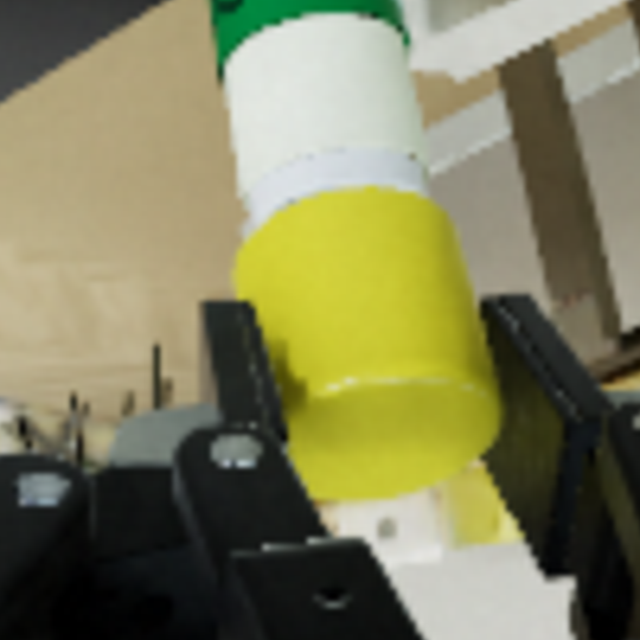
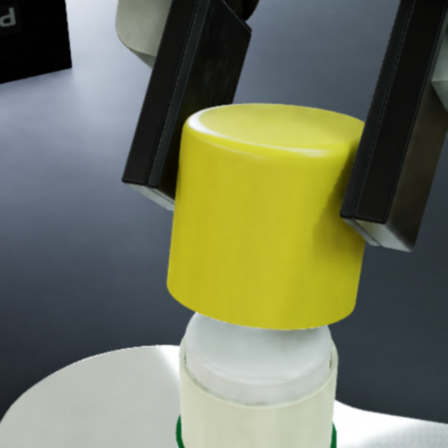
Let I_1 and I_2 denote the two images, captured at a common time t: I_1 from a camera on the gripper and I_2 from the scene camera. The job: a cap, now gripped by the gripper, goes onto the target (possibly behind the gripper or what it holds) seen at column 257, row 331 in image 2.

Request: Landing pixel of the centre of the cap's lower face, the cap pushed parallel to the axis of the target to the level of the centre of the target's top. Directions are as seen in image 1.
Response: (339, 215)

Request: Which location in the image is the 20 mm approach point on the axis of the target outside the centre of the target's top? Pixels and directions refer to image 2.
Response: (258, 239)

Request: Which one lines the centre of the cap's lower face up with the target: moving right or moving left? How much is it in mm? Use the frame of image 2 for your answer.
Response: left, 0.2 mm

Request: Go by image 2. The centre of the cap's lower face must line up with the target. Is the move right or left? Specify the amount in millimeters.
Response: left, 0.2 mm

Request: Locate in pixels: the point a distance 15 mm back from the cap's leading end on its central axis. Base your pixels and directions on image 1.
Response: (365, 352)

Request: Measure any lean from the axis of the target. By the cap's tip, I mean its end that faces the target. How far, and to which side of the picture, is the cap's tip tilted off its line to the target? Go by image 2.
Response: 6° to the left

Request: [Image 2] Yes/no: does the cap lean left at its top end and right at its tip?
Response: no

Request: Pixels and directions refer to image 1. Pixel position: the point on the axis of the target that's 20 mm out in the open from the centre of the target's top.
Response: (362, 357)

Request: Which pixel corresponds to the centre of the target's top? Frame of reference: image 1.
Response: (342, 221)

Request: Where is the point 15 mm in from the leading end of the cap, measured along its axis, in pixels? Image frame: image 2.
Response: (269, 208)

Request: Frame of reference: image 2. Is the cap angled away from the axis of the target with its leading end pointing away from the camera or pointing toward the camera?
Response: toward

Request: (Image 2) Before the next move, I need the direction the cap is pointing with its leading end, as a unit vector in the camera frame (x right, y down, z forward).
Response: [0.00, 0.92, 0.40]

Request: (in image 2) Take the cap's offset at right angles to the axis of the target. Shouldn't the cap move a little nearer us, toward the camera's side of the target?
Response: Yes

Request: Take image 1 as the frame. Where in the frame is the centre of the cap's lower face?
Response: (346, 262)

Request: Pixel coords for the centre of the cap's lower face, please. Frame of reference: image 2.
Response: (258, 291)

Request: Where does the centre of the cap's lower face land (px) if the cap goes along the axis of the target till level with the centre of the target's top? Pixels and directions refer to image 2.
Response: (258, 323)
